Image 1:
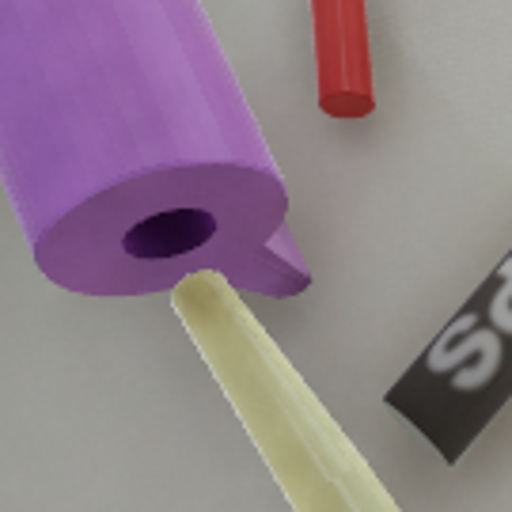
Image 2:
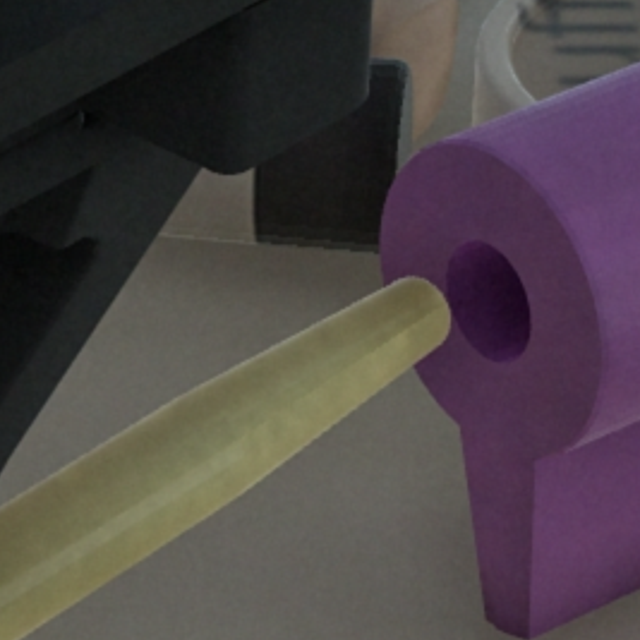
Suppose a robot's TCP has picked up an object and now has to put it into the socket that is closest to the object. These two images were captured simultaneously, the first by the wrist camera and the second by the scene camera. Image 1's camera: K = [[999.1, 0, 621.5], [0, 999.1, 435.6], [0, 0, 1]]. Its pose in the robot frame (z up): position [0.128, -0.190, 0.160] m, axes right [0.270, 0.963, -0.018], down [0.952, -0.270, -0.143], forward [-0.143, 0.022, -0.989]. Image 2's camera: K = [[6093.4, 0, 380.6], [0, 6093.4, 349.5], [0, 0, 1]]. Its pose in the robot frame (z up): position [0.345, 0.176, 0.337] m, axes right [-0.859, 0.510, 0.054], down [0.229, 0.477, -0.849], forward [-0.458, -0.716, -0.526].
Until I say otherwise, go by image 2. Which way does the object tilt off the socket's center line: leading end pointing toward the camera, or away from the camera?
away

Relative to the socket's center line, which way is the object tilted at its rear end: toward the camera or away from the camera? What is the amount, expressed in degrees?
toward, 6 degrees

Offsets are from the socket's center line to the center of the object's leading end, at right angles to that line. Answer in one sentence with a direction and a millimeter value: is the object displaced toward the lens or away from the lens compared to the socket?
It is displaced 3 mm toward the lens.

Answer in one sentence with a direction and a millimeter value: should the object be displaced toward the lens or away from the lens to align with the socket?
It should be displaced 3 mm away from the lens.

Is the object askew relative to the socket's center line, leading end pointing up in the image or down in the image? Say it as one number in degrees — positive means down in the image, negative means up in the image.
-8

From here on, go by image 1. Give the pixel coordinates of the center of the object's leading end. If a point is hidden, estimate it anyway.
[192, 283]

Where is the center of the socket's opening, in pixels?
[170, 234]

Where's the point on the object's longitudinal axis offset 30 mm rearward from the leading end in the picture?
[327, 473]

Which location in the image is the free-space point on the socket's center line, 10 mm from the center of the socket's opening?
[199, 301]

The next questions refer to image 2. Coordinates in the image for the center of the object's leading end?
[427, 307]

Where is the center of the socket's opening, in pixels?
[488, 301]

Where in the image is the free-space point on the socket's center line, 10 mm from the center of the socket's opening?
[410, 334]

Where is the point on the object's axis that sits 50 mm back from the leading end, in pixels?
[78, 537]

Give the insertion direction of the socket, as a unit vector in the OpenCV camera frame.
[0.75, -0.31, 0.58]

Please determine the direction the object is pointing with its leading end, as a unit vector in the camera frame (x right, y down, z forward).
[0.62, -0.41, 0.66]

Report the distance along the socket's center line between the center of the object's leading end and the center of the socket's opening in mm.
9 mm

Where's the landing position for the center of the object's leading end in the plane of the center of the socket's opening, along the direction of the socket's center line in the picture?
[497, 278]

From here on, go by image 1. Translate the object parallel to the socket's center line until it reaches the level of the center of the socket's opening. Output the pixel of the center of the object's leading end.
[166, 223]
